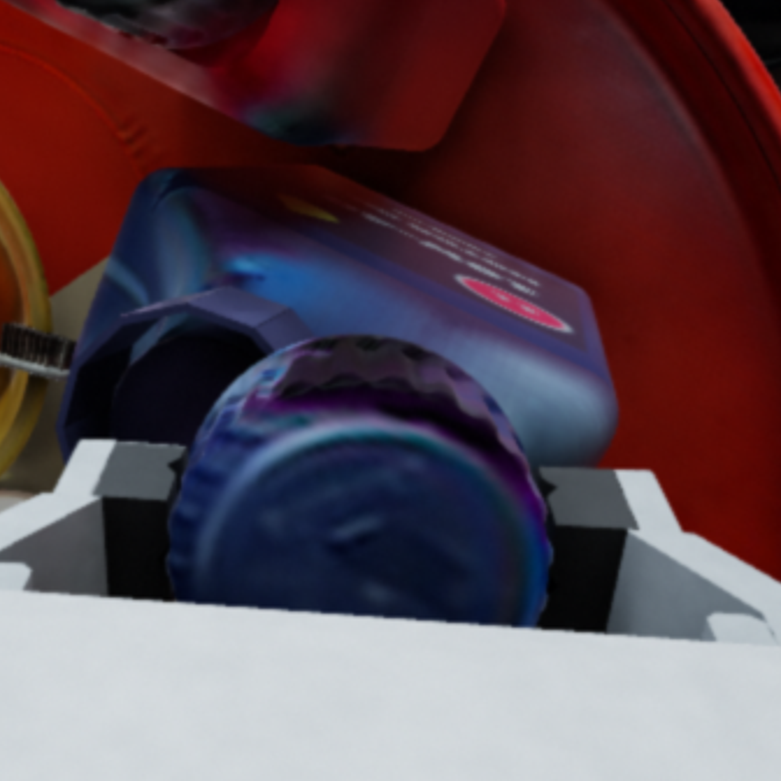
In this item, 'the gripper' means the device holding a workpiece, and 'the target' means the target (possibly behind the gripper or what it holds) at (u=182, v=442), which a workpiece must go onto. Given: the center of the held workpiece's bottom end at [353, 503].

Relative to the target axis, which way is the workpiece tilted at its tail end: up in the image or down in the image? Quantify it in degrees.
1 degree up
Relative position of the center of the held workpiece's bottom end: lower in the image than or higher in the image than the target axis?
Lower
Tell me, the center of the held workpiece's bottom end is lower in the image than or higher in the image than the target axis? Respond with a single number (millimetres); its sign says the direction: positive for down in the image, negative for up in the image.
5.5
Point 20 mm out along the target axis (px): [133, 479]
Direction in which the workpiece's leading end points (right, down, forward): [0.12, -0.23, 0.97]
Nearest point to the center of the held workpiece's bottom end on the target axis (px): [171, 450]
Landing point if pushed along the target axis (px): [359, 493]
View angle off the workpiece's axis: 17 degrees
